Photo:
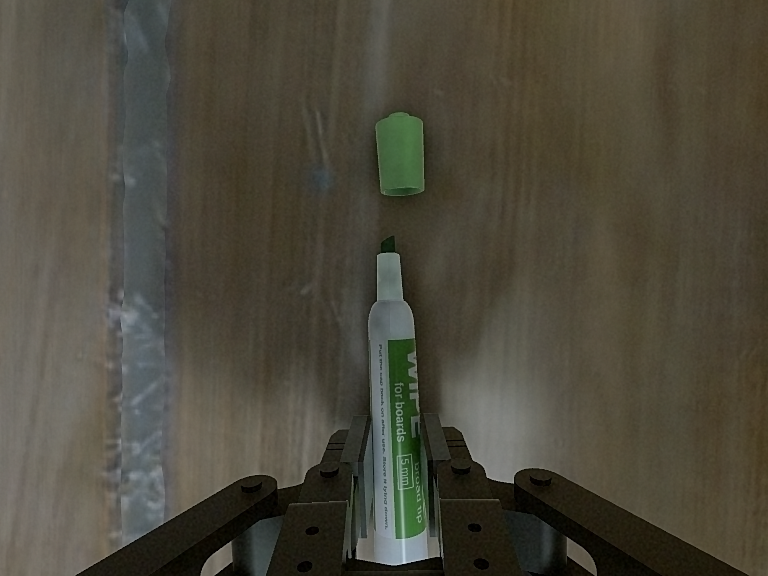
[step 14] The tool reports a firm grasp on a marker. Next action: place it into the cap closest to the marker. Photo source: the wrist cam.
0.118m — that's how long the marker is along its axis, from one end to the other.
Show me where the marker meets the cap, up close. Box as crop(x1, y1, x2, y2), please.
crop(280, 140, 480, 340)
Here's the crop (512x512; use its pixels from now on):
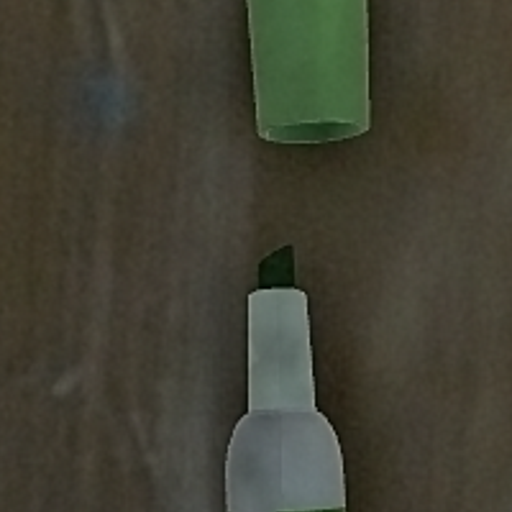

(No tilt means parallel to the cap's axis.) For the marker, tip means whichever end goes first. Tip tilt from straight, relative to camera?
5° away from the camera.

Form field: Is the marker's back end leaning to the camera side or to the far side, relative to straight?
The back end leans 5° to the camera side.

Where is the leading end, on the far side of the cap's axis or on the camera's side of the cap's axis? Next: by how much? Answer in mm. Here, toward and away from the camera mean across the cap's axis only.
2.4 mm to the camera's side

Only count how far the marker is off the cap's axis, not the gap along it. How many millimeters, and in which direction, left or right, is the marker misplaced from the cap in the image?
5.4 mm, left

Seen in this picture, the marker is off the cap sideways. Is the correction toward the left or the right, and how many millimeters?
Toward the right, 5.4 mm
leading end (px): [281, 244]
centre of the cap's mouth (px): [313, 131]
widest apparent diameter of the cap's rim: 96 px
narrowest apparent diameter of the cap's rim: 19 px
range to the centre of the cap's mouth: 15.7 cm
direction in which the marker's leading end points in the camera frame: [-0.04, -1.00, 0.06]
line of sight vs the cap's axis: 79°
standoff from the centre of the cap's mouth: 15.8 mm
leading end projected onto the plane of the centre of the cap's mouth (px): [275, 130]
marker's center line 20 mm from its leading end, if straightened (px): [289, 388]
